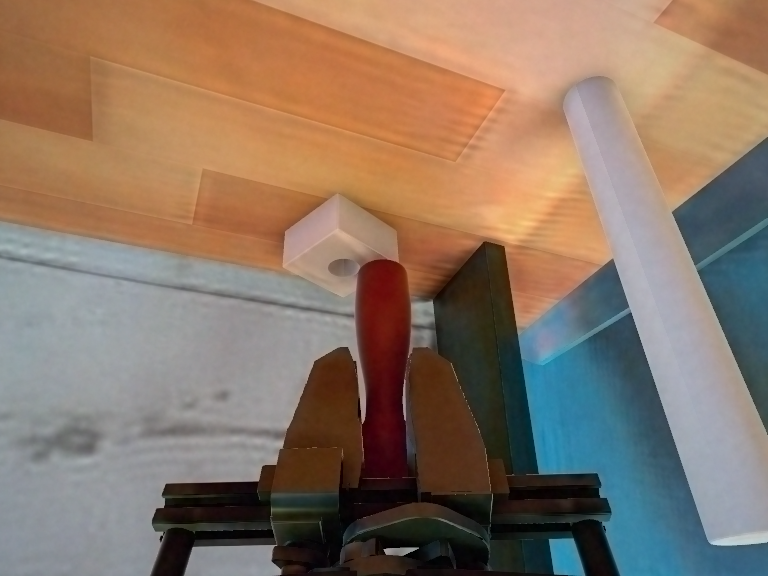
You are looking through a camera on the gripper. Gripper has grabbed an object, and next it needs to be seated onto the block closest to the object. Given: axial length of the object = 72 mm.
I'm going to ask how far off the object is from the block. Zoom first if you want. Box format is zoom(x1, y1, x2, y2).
zoom(160, 190, 540, 570)
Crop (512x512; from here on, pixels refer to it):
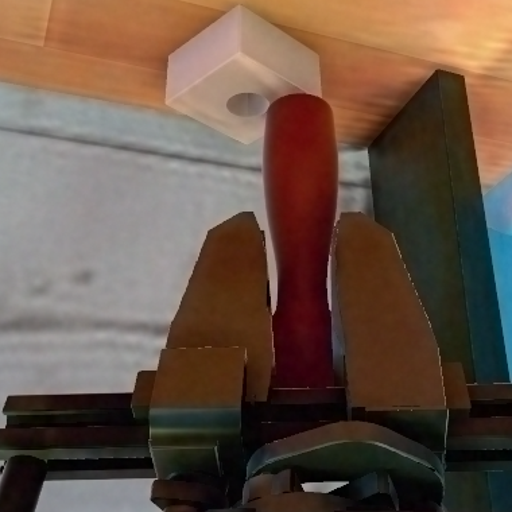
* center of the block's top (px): (244, 104)
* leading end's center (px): (299, 114)
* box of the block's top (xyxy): [163, 53, 323, 146]
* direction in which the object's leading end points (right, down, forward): [-0.01, -0.79, 0.62]
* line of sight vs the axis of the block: 55 deg
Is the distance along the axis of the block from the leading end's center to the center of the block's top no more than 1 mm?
no
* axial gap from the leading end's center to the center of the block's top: 6.6 mm
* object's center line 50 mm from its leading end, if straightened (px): (309, 304)
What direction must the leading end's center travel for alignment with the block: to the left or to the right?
left
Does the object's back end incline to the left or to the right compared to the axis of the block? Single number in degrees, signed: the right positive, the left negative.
-2
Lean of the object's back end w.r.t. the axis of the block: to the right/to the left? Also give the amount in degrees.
left, 2 deg
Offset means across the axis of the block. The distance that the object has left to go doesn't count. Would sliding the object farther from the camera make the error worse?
No
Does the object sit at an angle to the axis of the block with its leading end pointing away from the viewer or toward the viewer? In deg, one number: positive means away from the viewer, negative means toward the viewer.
5
